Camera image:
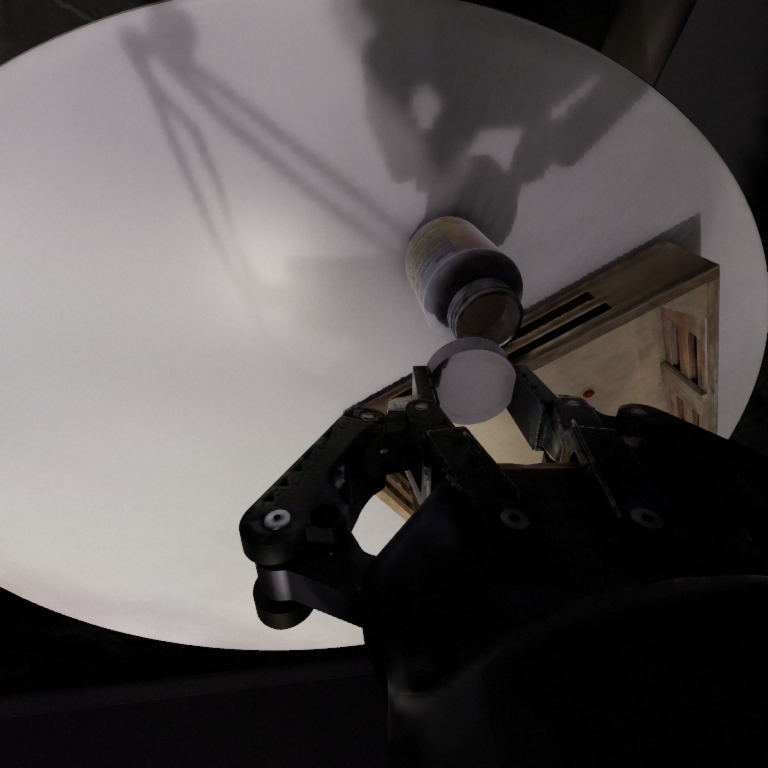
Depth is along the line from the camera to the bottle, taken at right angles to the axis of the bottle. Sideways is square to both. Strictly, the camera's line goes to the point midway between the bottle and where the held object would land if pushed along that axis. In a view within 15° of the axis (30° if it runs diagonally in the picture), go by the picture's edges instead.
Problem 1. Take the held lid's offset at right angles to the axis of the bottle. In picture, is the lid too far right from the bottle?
No

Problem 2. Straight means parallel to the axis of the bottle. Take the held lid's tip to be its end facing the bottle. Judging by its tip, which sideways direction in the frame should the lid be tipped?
Left

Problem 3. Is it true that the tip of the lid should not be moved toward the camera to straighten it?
No
